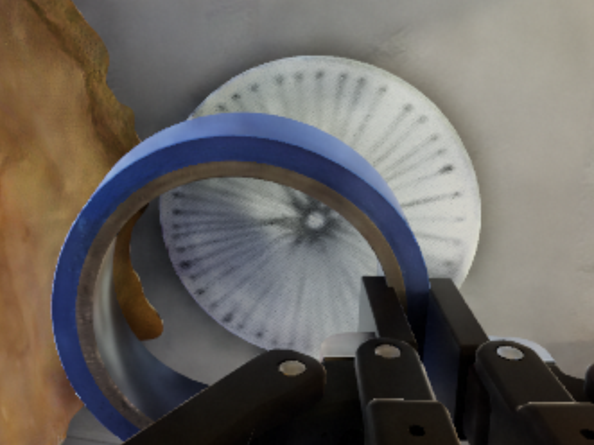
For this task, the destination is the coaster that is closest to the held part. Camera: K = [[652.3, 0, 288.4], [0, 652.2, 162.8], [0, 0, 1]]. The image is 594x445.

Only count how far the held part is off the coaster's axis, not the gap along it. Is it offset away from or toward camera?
Away
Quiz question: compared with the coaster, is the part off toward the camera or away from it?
Away from it
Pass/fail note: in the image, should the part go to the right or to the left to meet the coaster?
To the right
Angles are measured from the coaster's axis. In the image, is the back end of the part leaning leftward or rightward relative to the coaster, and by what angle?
Rightward, 7.2°
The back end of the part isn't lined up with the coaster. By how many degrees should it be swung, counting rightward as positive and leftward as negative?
-7.2°
